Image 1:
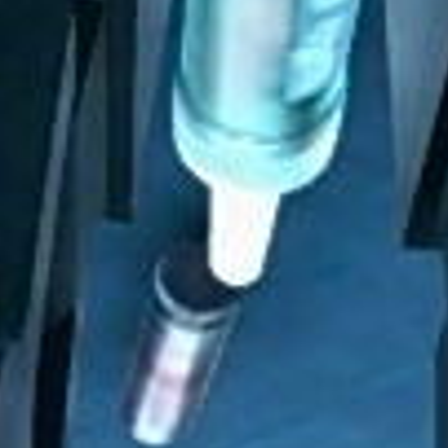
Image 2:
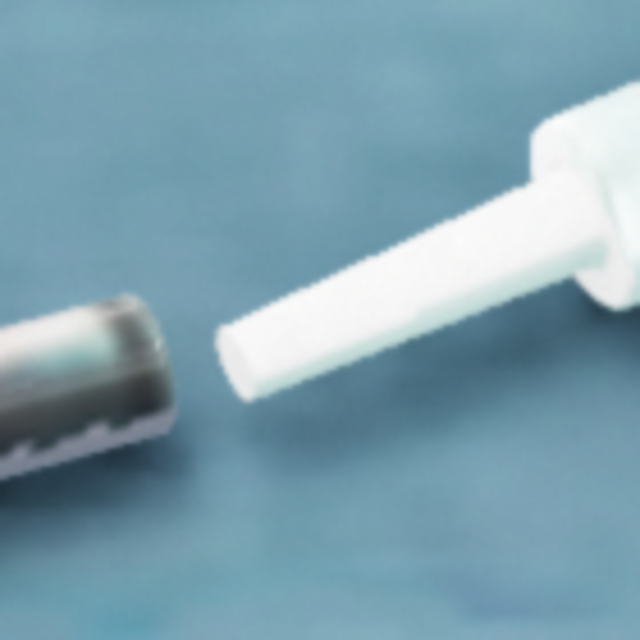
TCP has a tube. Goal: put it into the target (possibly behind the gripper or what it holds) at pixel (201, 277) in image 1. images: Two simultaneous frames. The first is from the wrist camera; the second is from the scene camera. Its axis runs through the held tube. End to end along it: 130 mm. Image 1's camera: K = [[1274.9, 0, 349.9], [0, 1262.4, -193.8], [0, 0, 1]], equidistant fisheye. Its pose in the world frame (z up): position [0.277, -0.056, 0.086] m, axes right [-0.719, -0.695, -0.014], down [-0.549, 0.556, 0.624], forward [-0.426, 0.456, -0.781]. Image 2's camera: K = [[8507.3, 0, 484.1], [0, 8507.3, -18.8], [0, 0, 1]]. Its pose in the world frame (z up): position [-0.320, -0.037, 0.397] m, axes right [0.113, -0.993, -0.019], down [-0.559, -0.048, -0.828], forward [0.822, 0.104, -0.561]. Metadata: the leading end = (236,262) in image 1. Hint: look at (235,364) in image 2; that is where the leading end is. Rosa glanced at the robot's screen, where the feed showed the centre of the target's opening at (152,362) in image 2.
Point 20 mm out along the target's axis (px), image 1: (228,192)
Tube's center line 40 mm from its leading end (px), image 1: (261,77)
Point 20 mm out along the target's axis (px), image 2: (392,296)
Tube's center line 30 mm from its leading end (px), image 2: (571,220)
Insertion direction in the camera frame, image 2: [-0.92, 0.24, -0.32]
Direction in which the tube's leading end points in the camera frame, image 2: [-0.86, 0.36, -0.36]
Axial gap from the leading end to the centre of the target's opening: 0.005 m
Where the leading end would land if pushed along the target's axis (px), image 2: (169,383)
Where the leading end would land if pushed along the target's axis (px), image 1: (228,283)
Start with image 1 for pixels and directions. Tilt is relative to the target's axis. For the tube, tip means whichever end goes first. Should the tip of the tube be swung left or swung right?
It should be swung left.
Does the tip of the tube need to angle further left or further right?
Further left
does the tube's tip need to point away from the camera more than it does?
no
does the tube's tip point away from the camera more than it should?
yes
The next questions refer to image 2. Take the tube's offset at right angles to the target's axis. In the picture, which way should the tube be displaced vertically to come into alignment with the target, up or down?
Up
